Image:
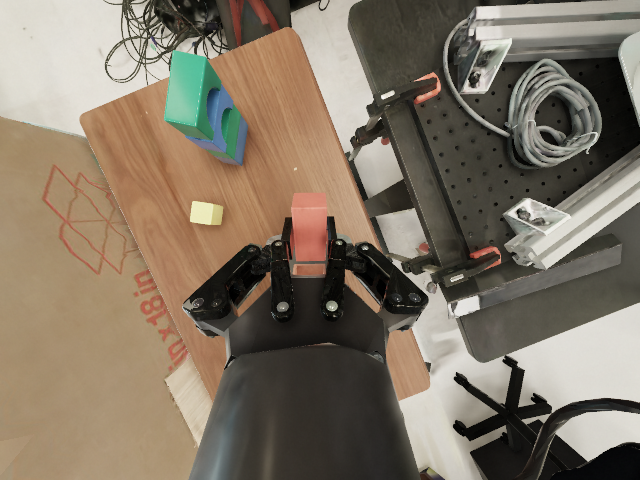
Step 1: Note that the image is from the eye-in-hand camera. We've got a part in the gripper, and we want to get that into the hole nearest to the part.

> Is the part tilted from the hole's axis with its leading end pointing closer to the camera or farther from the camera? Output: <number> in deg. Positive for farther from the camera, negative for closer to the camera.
0

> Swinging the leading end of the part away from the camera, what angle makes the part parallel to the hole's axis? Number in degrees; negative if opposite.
0

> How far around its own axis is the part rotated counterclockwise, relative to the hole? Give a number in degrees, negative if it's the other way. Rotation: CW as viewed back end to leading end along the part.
1

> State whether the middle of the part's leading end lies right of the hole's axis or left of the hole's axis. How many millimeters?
3.0 mm right

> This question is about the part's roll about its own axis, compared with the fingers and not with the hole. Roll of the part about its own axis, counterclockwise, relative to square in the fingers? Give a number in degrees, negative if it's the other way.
0

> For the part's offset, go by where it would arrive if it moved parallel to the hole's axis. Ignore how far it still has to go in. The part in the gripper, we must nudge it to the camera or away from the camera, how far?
To the camera, 10.6 mm.

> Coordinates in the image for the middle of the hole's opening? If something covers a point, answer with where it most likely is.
(309, 275)

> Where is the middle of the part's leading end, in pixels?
(310, 251)

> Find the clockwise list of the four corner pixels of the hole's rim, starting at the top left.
(295, 265), (323, 265), (323, 287), (293, 287)

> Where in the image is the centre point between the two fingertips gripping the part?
(310, 224)

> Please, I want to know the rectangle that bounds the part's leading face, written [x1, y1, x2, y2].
[295, 242, 325, 261]

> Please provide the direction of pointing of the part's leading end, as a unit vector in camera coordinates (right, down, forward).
[-0.01, 0.79, 0.62]

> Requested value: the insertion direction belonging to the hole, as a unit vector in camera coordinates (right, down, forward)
[0.00, 0.79, 0.62]

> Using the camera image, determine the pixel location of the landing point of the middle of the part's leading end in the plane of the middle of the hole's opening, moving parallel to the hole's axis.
(311, 268)
